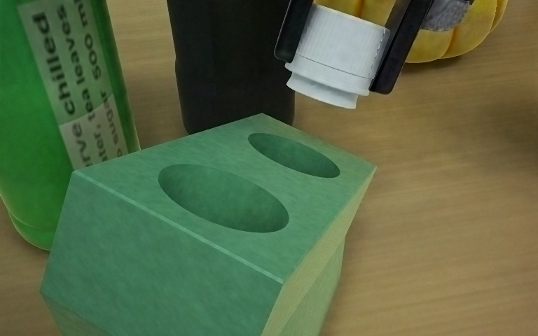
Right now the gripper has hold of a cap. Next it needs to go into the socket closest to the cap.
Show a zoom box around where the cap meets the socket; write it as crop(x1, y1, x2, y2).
crop(190, 0, 470, 280)
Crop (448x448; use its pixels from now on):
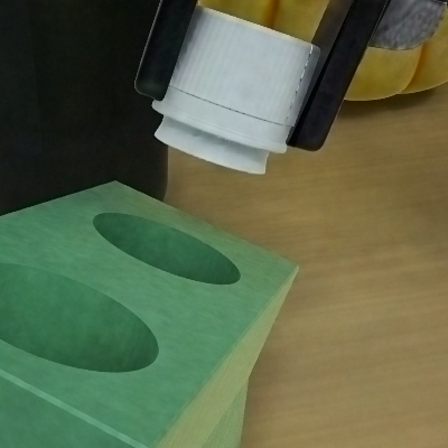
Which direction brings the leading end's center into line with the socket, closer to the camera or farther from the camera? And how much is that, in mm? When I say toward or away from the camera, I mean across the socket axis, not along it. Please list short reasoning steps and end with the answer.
Leading end at [209, 153], socket at [167, 246]
Gap along the axis ≈ 19.9 mm
Pushed straight in, it lands at [176, 235]
Its miss has a component of 14.1 px farther from the camera
Scale that way ≈ 1.21 px/mm
Offset = 14.1 / 1.21 = 11.7 mm
Answer: 11.7 mm closer
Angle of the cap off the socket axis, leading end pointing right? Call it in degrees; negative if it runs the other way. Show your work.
Leading end at [209, 153]
20 mm back along its center line: [241, 65]
If it were straight, that would be at [245, 66]
The difference has a component of 4.3 px left
At about 4.71 px/mm, that's 4.3 / 4.71 = 0.9 mm
Its rear end leans asin(0.9 / 20) = 3° that way, so its leading end points right
Answer: 3
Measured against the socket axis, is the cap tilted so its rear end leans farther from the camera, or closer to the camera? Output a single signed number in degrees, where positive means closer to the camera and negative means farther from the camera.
-3
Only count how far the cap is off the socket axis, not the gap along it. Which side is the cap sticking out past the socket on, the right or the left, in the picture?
right
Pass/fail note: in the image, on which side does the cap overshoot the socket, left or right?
Right
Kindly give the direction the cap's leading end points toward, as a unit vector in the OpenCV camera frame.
[-0.31, 0.91, 0.27]
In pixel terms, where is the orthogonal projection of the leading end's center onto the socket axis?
[202, 161]
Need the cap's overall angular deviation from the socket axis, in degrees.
4
